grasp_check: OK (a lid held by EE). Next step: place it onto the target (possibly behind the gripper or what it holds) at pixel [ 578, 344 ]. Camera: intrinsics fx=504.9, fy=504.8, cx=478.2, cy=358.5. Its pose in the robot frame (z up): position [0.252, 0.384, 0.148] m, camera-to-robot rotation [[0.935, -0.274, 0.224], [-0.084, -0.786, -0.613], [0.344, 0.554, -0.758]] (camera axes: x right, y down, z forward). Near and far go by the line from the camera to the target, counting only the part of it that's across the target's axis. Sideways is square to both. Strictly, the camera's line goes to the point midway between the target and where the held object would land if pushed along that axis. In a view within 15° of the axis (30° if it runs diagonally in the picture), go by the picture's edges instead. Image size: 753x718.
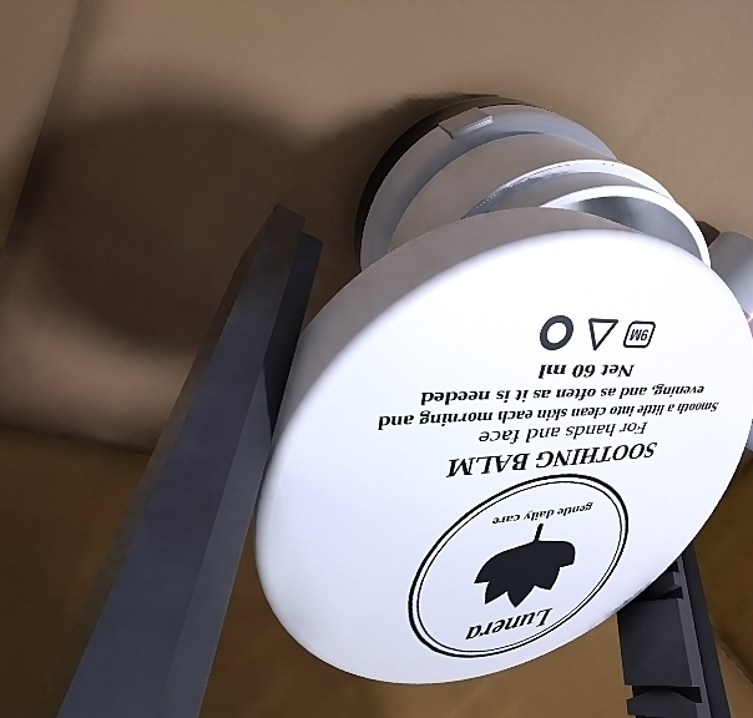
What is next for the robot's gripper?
Swing the lid's tail end 5.6° left and 5.2° to the far side, pivoting on its leading end. Move the lid 20 mm right and 18 mm to the far side. Then slide it straight on.

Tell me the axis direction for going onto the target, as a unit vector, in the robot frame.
[0.00, 0.00, -1.00]

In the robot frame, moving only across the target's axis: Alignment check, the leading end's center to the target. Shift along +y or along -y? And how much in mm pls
7 mm -y

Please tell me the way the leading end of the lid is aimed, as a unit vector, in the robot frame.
[-0.05, -0.13, -0.99]

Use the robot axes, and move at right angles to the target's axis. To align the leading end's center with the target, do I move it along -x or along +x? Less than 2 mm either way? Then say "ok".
+x
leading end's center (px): x=508, y=446
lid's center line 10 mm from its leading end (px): x=540, y=490
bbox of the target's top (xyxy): [427, 185, 711, 459]
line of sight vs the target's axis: 46.3°
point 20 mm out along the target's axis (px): x=635, y=405
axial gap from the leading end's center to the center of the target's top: 25 mm
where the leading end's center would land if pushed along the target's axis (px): x=455, y=353
